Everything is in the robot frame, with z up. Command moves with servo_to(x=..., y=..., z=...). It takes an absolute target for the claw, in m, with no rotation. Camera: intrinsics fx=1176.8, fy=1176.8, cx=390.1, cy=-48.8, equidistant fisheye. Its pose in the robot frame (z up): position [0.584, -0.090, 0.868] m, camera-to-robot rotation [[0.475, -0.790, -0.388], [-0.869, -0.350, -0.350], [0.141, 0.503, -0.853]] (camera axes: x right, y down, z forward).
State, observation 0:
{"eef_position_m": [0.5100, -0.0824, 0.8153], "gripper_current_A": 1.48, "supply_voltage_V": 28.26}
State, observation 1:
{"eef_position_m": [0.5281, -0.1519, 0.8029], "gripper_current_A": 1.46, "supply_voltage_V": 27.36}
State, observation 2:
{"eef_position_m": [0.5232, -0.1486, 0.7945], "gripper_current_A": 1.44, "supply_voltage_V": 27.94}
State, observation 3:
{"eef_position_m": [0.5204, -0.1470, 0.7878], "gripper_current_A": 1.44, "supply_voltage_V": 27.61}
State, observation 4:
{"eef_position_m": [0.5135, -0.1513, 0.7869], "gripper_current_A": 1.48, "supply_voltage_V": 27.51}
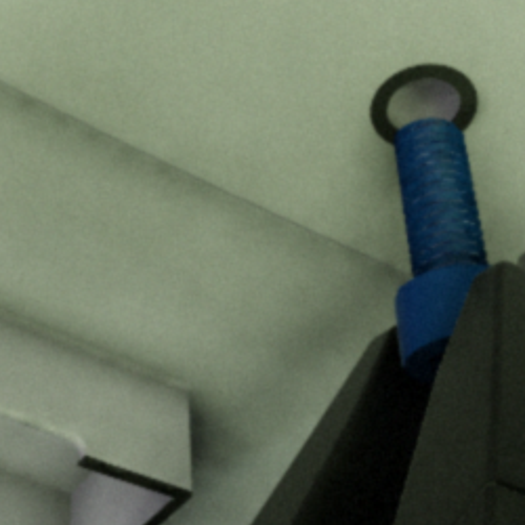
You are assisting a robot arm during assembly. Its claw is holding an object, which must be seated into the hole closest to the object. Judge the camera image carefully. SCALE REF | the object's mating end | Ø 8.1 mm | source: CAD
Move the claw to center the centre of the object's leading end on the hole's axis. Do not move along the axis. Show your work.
Now at [0.5135, -0.1513, 0.7869]
Move by [0.0005, -0.0001, 0.0000]
x: 0.5135 + 0.0005 = 0.5140
y: -0.1513 - 0.0001 = -0.1514
z: 0.7869 + 0.0000 = 0.7869
So: servo_to(x=0.5140, y=-0.1514, z=0.7869)
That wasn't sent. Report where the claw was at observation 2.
[0.5232, -0.1486, 0.7945]
